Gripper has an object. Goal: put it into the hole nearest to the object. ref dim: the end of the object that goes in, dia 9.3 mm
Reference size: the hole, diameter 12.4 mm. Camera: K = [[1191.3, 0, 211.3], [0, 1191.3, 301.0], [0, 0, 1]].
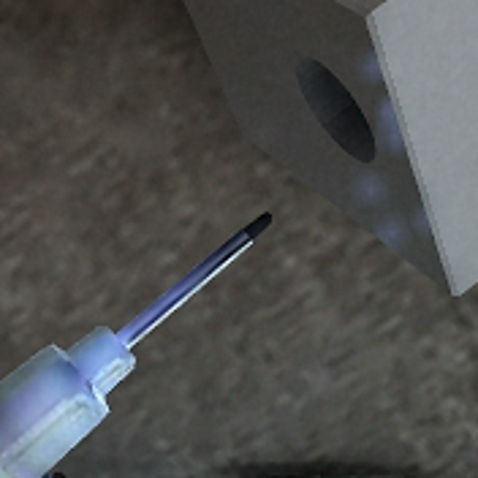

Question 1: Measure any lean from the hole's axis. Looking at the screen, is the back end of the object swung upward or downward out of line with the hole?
downward
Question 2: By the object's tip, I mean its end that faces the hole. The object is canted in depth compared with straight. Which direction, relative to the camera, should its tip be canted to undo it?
Away from the camera
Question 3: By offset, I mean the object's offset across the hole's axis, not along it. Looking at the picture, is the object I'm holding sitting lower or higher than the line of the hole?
lower
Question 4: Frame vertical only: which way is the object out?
Toward the bottom
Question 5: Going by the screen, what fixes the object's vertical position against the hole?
Bring it higher
